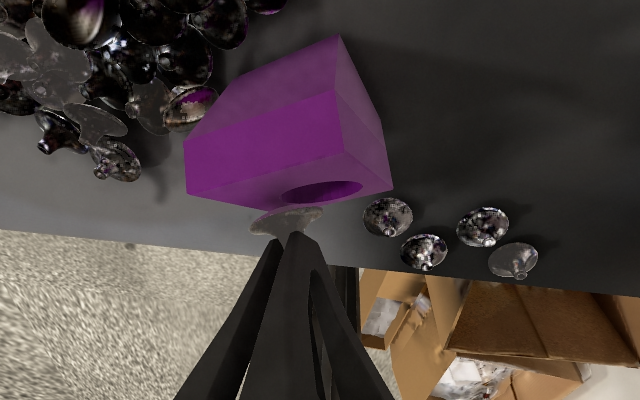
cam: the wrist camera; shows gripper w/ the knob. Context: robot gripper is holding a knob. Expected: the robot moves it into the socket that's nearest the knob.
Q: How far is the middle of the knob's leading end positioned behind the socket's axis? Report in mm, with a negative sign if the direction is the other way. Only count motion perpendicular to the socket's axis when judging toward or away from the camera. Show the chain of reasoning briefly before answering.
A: Leading end at (283,208), socket at (321,193)
Gap along the axis ≈ 4.4 mm
Pushed straight in, it lands at (282,197)
Its miss has a component of 0.8 px toward the viewer
Scale that way ≈ 0.56 px/mm
Offset = 0.8 / 0.56 = 1.4 mm
Final answer: -1.4

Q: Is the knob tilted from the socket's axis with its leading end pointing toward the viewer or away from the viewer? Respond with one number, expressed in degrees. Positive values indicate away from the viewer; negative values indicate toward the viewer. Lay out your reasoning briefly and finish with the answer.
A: If it were straight, the knob would be seen about 78° from end-on
It's seen about 77° from end-on
Its tail end leans 78 - 77 = 1° toward the viewer, so its leading end points away from the viewer
Final answer: 1

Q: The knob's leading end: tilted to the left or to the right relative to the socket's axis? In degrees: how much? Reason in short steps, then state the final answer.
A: Leading end at (283,208)
10 mm back along its center line: (290,232)
If it were straight, that would be at (287,233)
The difference has a component of 3.3 px to the right
At about 2.56 px/mm, that's 3.3 / 2.56 = 1.3 mm
Its tail end leans asin(1.3 / 10) = 7° that way, so its leading end points to the left
Final answer: left, 7 deg

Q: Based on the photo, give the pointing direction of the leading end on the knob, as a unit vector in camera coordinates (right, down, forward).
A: [-0.27, -0.94, 0.22]

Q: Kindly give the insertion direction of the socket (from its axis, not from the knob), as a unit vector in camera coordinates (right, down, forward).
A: [-0.14, -0.97, 0.21]
